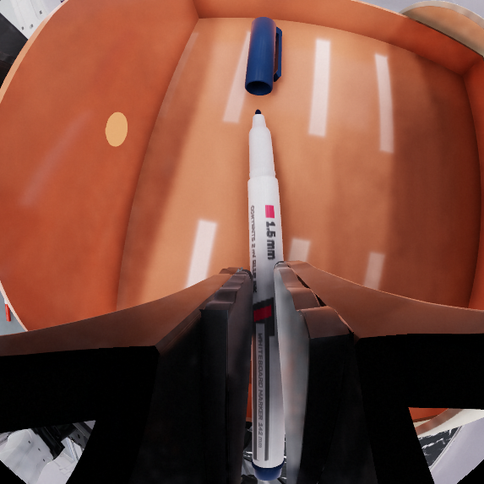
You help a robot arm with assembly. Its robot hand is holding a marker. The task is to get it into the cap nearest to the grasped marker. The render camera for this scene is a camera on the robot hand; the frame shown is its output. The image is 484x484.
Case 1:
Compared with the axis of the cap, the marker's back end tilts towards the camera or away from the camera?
Towards
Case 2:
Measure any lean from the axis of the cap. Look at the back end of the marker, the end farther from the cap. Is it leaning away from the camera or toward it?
Toward it
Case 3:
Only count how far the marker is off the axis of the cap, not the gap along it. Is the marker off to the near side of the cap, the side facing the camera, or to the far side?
far
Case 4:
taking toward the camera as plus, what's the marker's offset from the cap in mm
-4.7 mm
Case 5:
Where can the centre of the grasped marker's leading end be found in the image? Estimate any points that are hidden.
[257, 109]
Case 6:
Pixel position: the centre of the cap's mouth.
[258, 88]
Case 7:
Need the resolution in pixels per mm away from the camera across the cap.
1.4
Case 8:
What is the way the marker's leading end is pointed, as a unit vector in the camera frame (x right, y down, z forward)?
[-0.01, -0.94, 0.34]
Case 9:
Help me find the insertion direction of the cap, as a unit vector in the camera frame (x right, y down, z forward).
[0.10, -0.99, 0.09]
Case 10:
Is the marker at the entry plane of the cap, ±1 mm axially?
No
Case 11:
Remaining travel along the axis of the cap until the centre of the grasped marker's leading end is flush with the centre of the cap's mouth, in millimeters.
7.3 mm
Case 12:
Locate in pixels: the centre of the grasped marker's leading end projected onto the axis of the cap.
[257, 103]
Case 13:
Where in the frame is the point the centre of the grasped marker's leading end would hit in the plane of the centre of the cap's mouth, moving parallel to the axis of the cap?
[259, 95]
